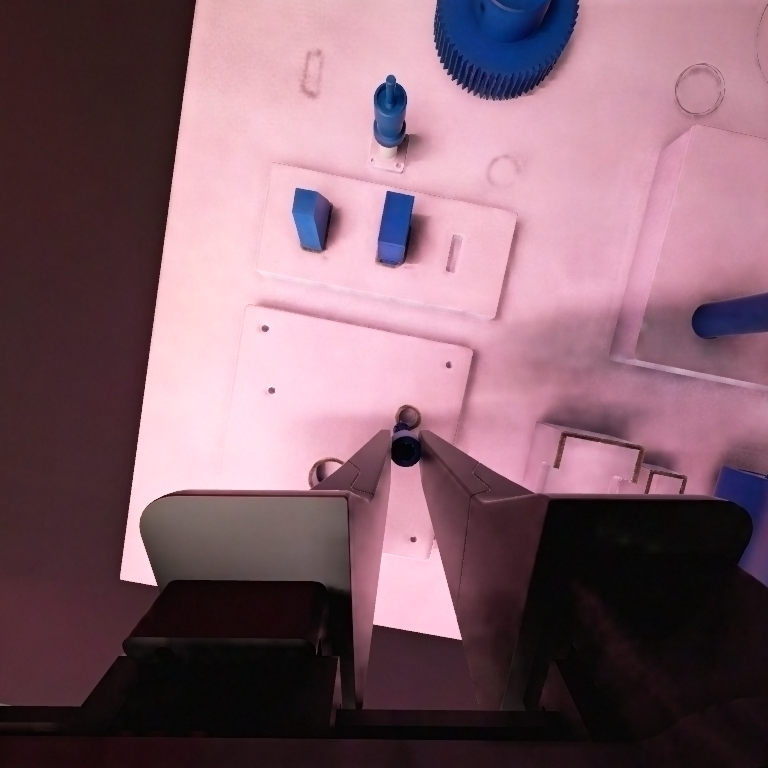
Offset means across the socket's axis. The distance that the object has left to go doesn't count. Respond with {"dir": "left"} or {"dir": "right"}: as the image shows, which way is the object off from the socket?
{"dir": "left"}
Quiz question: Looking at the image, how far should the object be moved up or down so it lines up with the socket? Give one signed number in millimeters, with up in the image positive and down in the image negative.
+6 mm
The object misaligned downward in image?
Yes
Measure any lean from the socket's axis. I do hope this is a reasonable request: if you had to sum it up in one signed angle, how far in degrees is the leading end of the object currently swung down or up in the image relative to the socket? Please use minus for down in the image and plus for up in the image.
+3°
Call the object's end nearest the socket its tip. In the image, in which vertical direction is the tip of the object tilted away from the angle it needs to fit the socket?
Up
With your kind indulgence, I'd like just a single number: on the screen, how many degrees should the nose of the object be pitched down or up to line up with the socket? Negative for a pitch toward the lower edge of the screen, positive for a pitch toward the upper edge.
-3°
